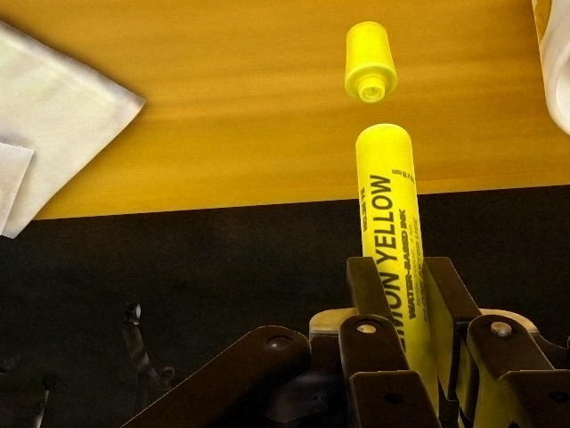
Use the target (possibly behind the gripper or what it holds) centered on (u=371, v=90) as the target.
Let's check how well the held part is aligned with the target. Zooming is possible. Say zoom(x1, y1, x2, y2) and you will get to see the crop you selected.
zoom(290, 30, 480, 220)
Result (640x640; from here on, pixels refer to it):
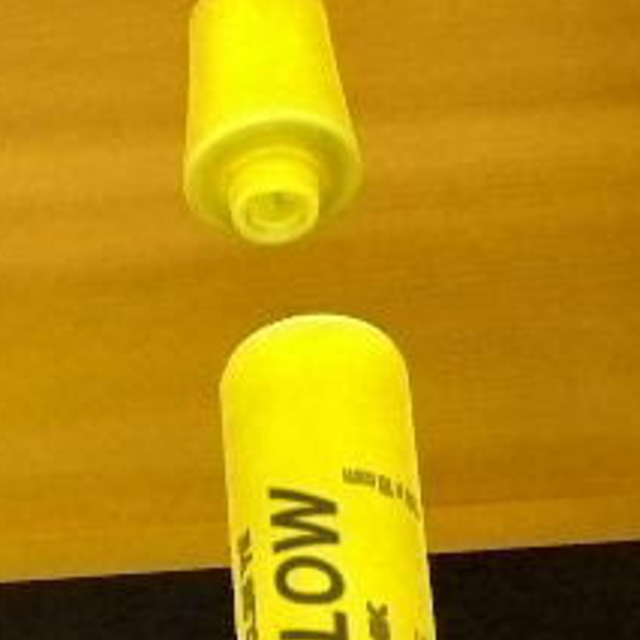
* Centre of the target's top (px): (274, 204)
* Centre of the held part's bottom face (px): (312, 372)
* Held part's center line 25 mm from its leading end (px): (330, 577)
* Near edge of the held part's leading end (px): (306, 310)
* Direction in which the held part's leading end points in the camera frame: [0.02, -0.83, 0.56]
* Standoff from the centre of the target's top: 21 mm
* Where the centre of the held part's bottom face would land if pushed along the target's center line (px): (296, 219)

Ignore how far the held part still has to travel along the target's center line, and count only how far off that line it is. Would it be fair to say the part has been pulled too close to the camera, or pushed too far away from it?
pushed

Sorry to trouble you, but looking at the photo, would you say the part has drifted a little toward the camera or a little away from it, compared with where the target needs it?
away

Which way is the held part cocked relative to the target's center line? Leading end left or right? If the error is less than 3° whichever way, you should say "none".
none

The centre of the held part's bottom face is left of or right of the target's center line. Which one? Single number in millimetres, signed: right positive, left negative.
2
